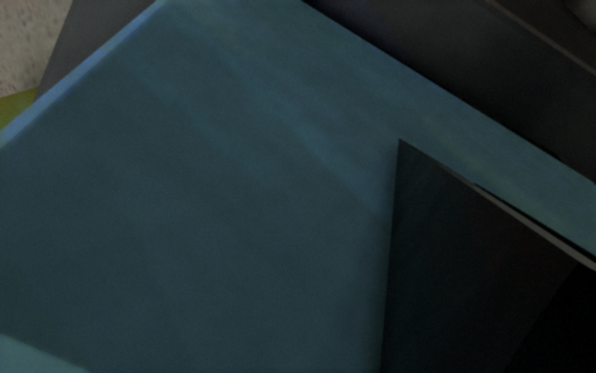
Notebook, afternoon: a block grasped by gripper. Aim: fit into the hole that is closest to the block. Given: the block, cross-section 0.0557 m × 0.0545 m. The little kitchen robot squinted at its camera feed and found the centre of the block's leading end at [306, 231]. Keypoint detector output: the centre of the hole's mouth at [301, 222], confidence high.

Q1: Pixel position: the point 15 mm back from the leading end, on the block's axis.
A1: [300, 301]
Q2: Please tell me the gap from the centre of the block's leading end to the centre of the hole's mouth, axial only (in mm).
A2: 8.0
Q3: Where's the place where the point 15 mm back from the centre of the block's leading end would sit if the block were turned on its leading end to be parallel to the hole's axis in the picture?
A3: [313, 304]
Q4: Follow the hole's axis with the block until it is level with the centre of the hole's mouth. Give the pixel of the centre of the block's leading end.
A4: [303, 200]
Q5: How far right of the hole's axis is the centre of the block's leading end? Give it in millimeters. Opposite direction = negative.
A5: 0.5
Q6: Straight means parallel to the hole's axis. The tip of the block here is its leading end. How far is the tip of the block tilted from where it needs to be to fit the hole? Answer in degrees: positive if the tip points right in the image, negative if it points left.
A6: +6°
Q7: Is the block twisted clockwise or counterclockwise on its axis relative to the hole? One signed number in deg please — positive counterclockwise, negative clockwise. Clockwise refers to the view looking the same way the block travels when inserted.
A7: 1
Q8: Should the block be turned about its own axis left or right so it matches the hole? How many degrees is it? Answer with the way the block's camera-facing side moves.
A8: 1° right
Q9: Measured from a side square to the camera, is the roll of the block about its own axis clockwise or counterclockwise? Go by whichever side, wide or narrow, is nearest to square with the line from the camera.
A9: clockwise
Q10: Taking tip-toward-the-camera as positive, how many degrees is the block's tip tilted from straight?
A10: -2 degrees
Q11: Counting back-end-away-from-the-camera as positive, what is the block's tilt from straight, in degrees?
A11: -2 degrees
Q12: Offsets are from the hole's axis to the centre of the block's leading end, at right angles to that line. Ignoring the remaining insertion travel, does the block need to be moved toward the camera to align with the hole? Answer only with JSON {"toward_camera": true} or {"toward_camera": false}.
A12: {"toward_camera": false}
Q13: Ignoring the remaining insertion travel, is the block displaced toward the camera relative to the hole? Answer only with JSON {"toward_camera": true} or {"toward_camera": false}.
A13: {"toward_camera": true}
